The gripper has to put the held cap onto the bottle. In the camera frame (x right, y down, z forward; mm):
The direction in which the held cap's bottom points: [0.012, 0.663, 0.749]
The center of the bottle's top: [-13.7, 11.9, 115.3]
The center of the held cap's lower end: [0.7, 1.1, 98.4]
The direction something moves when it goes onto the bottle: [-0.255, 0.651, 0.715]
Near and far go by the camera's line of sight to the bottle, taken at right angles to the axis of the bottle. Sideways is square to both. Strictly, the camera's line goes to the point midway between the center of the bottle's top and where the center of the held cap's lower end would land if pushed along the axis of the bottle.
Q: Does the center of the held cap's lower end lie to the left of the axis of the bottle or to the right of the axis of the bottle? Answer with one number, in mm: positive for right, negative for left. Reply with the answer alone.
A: 9.4
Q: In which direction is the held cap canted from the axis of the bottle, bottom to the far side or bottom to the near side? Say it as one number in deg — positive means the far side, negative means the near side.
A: 4
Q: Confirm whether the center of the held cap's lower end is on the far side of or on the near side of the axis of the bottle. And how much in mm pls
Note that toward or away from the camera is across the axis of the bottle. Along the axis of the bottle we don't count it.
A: 1.4 mm to the near side
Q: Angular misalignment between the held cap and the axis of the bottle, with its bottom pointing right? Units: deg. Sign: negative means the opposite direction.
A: 15
